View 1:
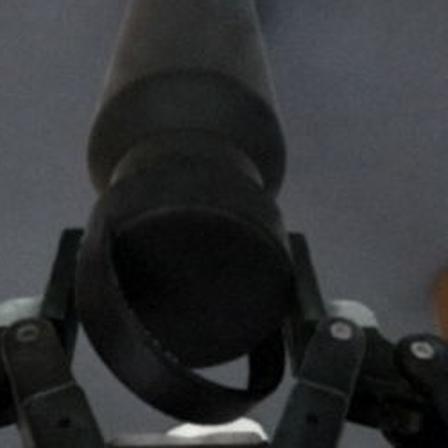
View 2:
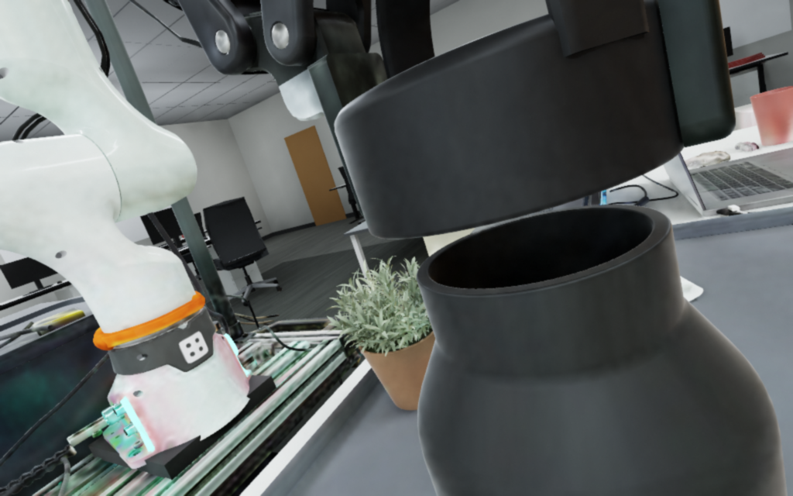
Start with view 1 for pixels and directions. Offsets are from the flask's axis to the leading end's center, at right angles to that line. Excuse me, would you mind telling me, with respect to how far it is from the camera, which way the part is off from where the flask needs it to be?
Too near the camera

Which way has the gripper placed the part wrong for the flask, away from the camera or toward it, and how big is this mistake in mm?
Toward the camera, 4 mm.

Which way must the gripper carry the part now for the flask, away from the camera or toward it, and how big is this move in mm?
Away from the camera, 4 mm.
